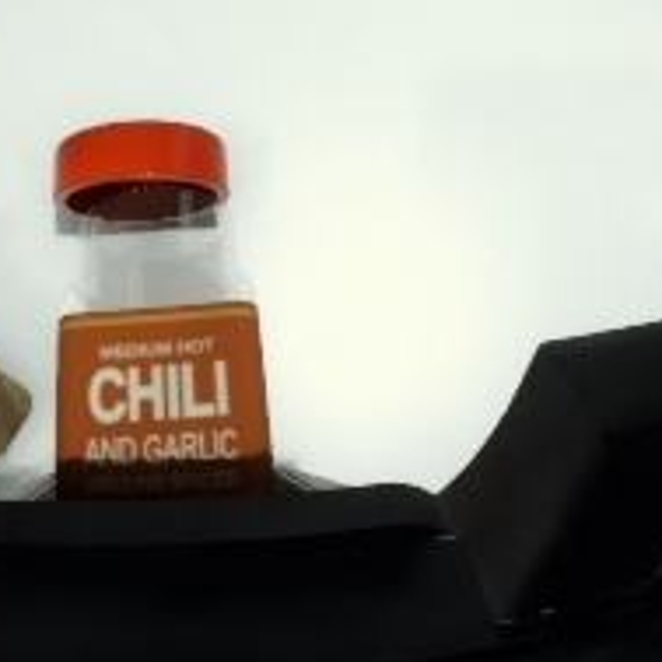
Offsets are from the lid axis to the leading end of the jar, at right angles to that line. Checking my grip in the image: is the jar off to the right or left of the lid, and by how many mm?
Right, 3.9 mm

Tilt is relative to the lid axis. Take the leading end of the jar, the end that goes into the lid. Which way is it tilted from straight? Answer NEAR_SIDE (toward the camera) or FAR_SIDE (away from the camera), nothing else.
FAR_SIDE

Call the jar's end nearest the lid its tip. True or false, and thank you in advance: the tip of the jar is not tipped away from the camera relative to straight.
False

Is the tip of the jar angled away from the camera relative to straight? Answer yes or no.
yes
